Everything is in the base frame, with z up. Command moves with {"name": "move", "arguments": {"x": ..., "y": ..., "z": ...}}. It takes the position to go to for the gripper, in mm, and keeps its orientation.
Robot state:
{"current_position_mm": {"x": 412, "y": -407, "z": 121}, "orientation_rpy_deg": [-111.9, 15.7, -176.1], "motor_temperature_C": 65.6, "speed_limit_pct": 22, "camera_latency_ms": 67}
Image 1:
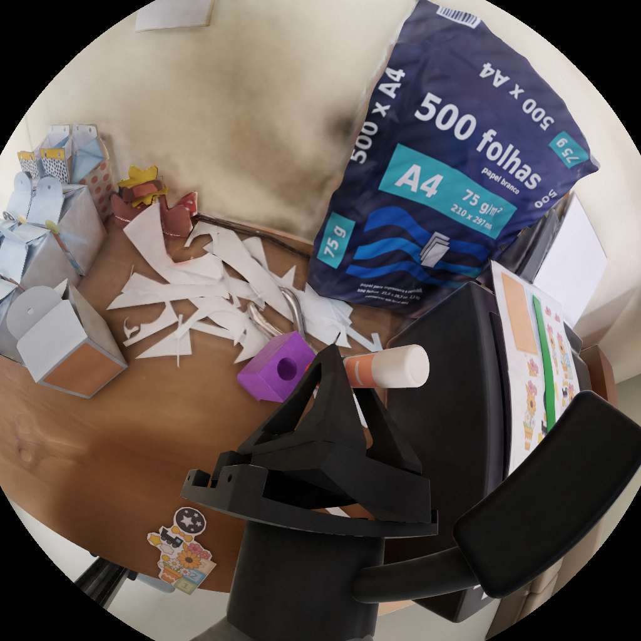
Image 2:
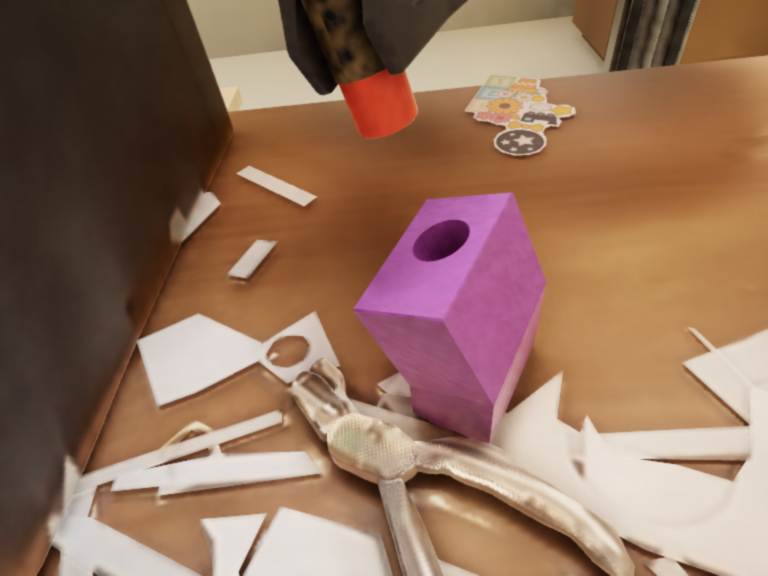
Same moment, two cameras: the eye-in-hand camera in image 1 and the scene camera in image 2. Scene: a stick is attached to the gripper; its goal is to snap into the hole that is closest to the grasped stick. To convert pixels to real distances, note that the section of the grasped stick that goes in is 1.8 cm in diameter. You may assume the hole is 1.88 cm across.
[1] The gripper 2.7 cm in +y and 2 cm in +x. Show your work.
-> Now at {"x": 412, "y": -407, "z": 121}
Move by {"x": 20, "y": 27, "z": 0}
x: 412 + 20 = 432
y: -407 + 27 = -380
z: 121 + 0 = 121
=> {"name": "move", "arguments": {"x": 432, "y": -380, "z": 121}}
